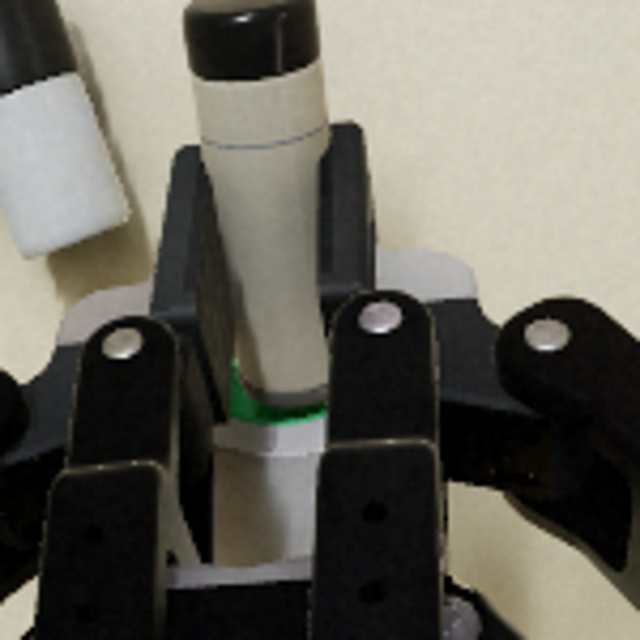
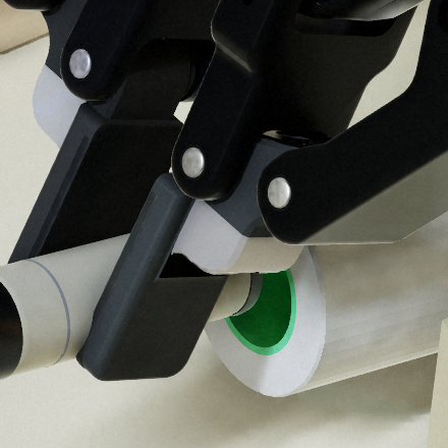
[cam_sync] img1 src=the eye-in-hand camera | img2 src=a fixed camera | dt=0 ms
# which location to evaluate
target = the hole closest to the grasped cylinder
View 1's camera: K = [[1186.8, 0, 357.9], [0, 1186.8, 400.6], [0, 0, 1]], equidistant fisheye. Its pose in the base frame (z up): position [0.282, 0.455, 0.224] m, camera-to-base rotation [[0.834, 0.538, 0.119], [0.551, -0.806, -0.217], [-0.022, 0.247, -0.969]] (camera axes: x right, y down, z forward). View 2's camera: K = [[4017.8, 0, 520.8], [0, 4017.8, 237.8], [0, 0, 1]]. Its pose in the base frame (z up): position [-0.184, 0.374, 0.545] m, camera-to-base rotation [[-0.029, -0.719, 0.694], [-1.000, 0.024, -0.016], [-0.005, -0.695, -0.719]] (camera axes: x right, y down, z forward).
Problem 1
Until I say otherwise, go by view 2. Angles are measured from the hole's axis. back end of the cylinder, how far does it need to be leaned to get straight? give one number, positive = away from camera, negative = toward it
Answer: +4°
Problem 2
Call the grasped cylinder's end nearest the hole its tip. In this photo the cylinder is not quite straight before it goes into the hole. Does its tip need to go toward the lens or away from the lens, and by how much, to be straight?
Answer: Toward the lens, 4°
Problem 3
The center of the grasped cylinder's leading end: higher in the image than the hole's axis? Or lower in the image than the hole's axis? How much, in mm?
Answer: higher, 5 mm
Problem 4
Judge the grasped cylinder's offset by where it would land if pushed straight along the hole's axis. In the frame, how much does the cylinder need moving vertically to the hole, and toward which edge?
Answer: 5 mm, toward the bottom edge
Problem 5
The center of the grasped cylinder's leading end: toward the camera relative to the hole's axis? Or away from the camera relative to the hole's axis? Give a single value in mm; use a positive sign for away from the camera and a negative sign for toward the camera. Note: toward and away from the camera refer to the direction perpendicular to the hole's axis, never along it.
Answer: -1
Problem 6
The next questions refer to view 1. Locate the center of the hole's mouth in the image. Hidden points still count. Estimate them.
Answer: [284, 384]
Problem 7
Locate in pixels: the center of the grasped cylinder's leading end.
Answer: [297, 375]
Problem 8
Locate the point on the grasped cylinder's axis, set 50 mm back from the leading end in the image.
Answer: [256, 67]
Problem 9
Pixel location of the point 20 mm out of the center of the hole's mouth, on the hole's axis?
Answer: [275, 272]
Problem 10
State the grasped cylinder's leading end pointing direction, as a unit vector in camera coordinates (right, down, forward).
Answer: [0.09, 0.82, 0.56]
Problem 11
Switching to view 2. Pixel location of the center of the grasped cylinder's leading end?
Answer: [230, 261]
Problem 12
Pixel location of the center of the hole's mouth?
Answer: [253, 286]
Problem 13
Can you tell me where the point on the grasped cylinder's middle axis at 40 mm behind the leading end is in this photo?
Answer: [44, 311]
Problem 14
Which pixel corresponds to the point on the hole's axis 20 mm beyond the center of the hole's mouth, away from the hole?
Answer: [159, 311]
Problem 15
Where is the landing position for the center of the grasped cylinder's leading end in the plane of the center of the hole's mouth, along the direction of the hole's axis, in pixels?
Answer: [250, 256]
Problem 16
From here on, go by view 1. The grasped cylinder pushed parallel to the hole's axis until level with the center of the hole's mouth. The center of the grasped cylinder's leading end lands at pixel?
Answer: [299, 399]
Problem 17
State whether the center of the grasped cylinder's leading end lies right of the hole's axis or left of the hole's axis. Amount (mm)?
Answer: right, 2 mm
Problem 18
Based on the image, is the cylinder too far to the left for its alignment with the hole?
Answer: No
